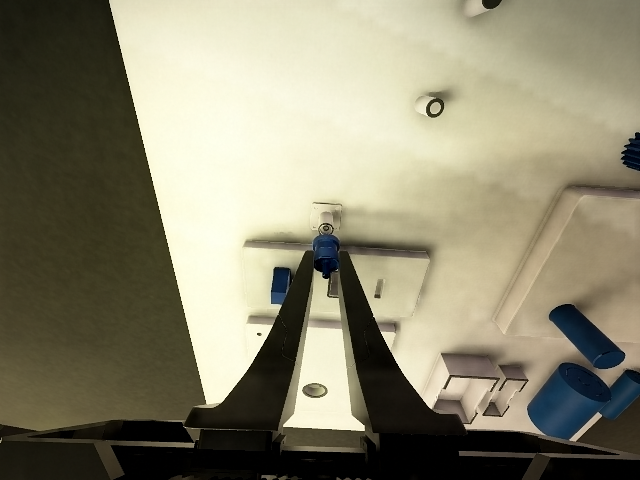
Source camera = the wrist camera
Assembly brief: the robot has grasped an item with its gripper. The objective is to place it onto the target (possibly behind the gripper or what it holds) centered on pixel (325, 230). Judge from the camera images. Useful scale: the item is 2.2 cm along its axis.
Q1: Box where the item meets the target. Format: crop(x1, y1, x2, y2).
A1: crop(280, 190, 380, 290)
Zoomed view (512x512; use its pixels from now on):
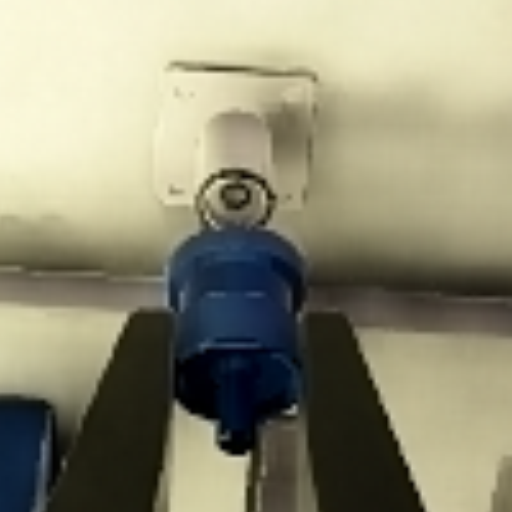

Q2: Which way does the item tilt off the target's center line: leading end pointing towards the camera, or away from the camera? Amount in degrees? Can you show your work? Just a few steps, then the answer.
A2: Leading end at (236, 271)
20 mm back along its center line: (236, 430)
If it were straight, that would be at (236, 386)
The difference has a component of 48.8 px away from the camera
At about 8.9 px/mm, that's 48.8 / 8.9 = 5.5 mm
Its tail end leans asin(5.5 / 20) = 16° that way, so its leading end points towards the camera
=> towards, 16°

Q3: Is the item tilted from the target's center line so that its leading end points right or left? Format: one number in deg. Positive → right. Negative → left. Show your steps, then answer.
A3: Leading end at (236, 271)
20 mm back along its center line: (236, 430)
If it were straight, that would be at (236, 386)
The difference has a component of 0.4 px left
At about 11.0 px/mm, that's 0.4 / 11.0 = 0.0 mm
Its tail end leans asin(0.0 / 20) = 0° that way
=> 0

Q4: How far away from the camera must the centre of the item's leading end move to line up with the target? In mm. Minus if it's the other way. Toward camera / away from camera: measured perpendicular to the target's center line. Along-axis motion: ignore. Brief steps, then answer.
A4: Leading end at (236, 271), target at (235, 205)
Gap along the axis ≈ 10.1 mm
Pushed straight on, it lands at (235, 223)
Its miss has a component of 18.2 px away from the camera
Scale that way ≈ 8.17 px/mm
Offset = 18.2 / 8.17 = 2.2 mm
=> -2.2
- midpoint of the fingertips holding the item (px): (224, 328)
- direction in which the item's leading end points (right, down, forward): [0.01, -0.72, 0.69]
